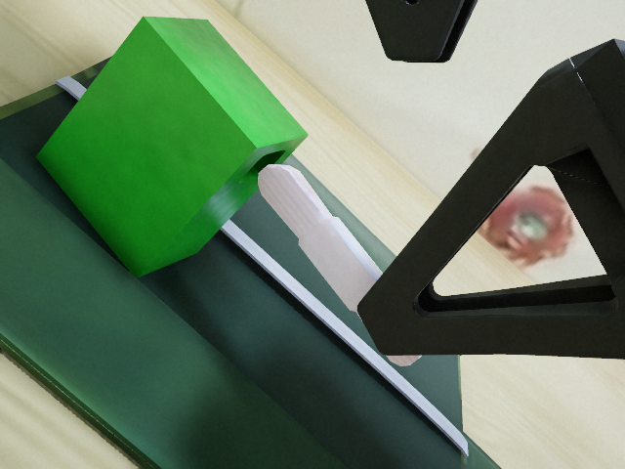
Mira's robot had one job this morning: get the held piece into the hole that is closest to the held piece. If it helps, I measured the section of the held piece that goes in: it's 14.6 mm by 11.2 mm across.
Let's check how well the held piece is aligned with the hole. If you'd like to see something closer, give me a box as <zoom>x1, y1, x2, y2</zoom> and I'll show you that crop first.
<zoom>180, 90, 410, 320</zoom>
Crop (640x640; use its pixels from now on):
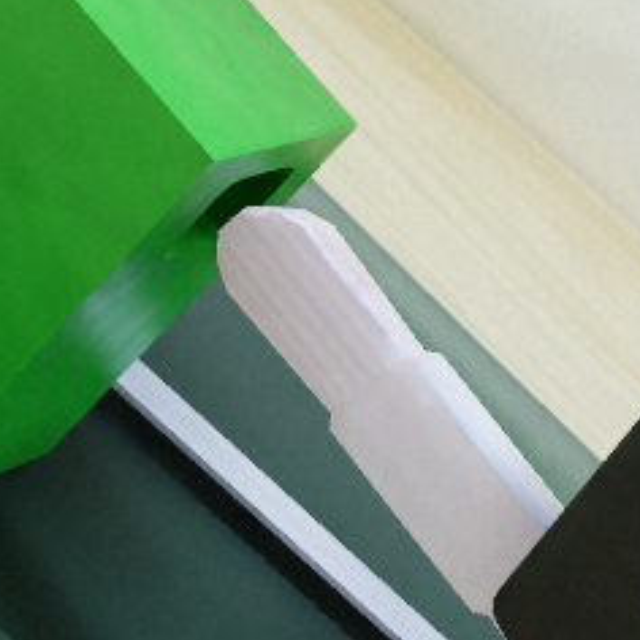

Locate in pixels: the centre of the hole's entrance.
(230, 212)

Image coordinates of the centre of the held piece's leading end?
(251, 220)

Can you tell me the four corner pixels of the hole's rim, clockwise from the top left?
(232, 180), (302, 163), (228, 241), (155, 263)

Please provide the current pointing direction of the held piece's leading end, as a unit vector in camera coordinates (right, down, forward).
[-0.61, -0.78, 0.12]

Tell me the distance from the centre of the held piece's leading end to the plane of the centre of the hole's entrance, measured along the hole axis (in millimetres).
2 mm

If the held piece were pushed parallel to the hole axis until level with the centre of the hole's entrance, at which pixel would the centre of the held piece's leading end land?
(235, 201)

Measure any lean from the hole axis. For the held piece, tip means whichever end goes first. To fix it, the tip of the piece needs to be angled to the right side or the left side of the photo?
It needs to be angled to the left side.

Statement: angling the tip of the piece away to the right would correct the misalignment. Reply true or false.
false

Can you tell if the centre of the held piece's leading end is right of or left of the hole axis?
Right

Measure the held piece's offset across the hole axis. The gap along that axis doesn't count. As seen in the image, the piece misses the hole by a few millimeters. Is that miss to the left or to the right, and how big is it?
To the right, 1 mm

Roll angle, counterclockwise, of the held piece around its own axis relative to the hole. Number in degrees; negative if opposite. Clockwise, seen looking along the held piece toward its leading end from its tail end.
-13

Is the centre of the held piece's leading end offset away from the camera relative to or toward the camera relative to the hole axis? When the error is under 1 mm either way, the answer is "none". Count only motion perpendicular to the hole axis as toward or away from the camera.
Toward

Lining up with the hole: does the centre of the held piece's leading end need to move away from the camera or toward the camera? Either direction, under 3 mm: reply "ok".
ok
